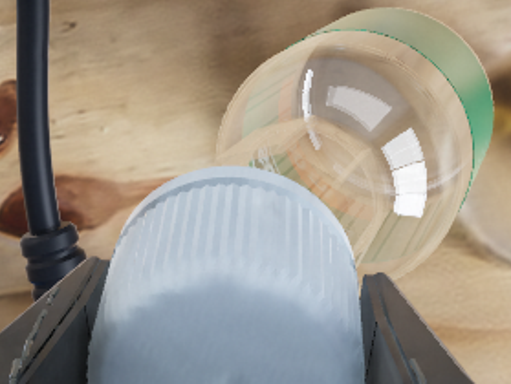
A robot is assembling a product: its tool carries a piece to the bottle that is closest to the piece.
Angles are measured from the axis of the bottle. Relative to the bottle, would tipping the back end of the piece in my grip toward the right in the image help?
No
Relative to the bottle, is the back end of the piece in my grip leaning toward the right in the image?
Yes
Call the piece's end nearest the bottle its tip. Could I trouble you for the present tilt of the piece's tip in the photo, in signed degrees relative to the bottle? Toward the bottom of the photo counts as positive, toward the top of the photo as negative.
-11°
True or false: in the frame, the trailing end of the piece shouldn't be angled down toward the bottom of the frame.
True
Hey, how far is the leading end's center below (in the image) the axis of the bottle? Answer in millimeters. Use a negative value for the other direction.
0
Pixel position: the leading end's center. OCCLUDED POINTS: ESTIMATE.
(233, 276)
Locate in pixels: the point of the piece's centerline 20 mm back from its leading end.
(225, 372)
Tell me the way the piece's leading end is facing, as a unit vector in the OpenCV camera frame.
[0.06, -0.26, 0.96]
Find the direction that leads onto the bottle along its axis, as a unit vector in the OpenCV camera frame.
[0.32, -0.07, 0.94]
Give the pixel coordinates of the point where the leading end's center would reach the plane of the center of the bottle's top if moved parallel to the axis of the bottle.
(269, 236)
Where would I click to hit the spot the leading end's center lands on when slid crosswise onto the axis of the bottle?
(234, 273)
